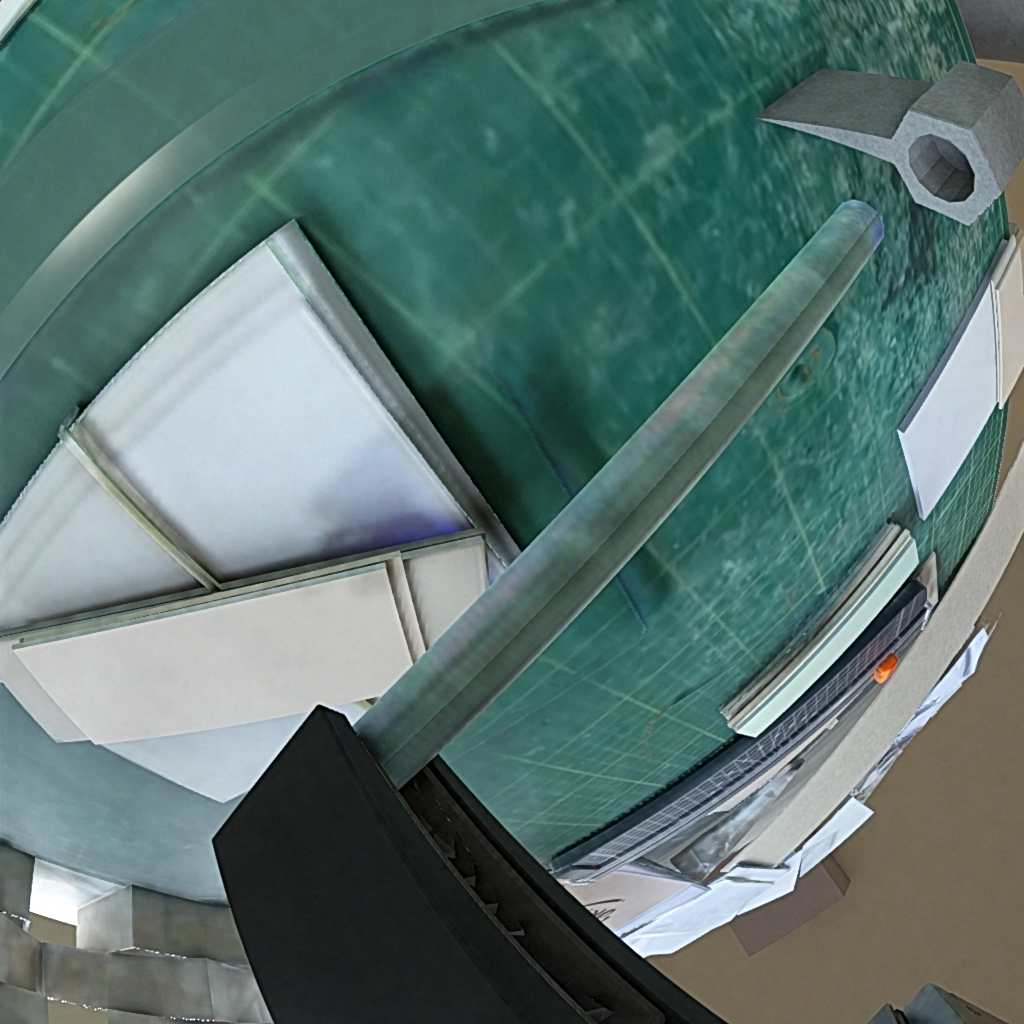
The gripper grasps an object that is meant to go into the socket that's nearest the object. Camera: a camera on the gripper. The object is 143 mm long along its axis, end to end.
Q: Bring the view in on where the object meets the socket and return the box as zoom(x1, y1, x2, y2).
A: zoom(724, 40, 1024, 340)
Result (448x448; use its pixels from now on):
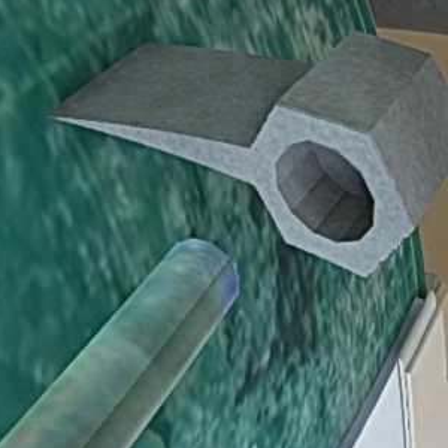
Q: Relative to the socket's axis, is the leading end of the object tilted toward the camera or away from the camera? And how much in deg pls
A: 13.1° away
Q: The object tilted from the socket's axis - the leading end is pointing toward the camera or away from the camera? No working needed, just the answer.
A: Away
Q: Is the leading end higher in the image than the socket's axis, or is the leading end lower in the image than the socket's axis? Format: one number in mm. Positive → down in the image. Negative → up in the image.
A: -4.4
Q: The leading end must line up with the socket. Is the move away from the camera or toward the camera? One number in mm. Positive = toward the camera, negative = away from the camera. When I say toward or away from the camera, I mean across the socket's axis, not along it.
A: 3.9
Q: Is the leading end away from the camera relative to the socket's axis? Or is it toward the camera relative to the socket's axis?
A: Away
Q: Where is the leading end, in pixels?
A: [207, 269]
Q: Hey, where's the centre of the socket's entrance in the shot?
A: [324, 192]
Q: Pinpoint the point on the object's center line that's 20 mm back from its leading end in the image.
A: [145, 348]
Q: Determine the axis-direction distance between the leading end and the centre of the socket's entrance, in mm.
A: 25.0
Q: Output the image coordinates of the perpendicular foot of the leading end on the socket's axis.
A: [248, 281]
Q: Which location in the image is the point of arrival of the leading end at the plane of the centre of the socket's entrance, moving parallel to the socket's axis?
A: [286, 183]
